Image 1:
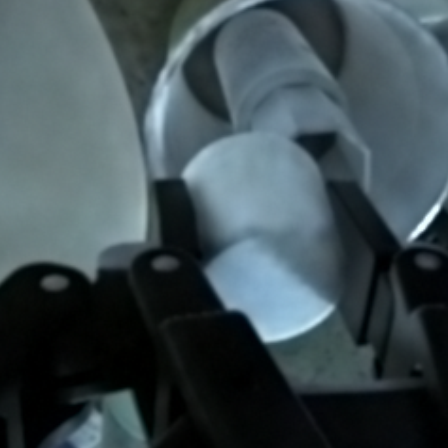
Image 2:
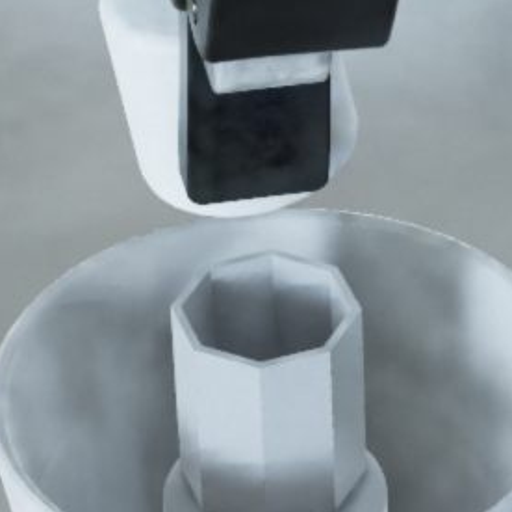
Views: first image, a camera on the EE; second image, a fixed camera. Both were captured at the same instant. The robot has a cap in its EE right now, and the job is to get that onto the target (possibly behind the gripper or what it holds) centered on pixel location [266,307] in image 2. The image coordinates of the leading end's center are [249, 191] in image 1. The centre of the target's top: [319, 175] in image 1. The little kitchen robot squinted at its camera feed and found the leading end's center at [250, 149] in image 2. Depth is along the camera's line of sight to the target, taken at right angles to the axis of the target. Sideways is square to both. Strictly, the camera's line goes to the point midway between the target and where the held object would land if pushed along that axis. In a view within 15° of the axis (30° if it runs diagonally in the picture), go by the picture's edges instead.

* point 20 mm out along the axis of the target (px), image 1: [337, 211]
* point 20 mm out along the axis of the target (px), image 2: [261, 202]
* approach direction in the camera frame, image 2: [0.05, 0.81, 0.59]
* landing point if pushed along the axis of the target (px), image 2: [254, 225]
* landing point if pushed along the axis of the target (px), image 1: [241, 165]
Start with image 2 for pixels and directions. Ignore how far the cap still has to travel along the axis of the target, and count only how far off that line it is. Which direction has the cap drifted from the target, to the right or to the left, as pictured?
It has drifted to the left.
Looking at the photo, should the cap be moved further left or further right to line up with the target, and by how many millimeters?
Further right, 1.4 mm
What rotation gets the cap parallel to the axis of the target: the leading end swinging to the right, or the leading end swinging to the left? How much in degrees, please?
left, 9°
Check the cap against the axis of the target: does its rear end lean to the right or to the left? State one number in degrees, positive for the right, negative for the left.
-9
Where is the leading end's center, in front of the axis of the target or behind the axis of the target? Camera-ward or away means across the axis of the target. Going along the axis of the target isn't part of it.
behind
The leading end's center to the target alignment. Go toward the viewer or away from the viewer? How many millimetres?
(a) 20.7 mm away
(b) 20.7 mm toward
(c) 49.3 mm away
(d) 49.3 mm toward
b
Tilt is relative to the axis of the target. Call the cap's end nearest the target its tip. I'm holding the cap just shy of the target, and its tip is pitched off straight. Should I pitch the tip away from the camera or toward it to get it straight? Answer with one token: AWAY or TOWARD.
TOWARD
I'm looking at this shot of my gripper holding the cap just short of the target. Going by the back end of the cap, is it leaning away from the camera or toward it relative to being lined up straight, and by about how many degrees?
Toward the camera, 3°
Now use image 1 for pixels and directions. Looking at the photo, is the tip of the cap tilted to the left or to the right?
To the right.
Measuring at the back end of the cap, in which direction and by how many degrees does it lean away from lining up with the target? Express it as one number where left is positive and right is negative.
+3°
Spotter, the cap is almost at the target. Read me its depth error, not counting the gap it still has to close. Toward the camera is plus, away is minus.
+10.8 mm
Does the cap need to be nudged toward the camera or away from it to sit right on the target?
Away from it
